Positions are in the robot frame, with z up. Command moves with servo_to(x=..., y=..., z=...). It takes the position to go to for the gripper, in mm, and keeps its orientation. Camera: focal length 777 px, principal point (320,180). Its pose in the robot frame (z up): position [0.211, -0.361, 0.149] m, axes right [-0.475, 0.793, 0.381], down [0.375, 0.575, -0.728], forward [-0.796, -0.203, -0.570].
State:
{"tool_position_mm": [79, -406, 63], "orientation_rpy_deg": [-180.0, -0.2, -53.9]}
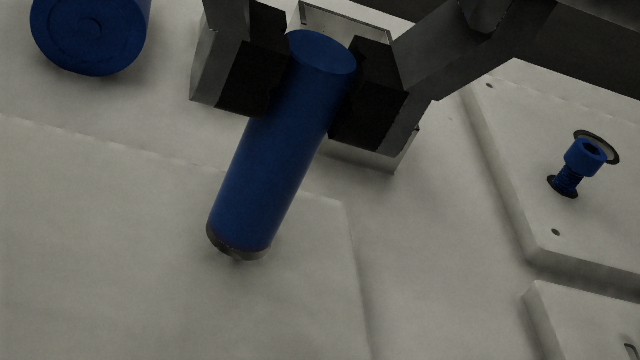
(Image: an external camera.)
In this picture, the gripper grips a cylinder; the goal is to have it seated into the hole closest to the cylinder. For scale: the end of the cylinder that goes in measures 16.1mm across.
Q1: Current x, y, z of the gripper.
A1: [79, -406, 63]
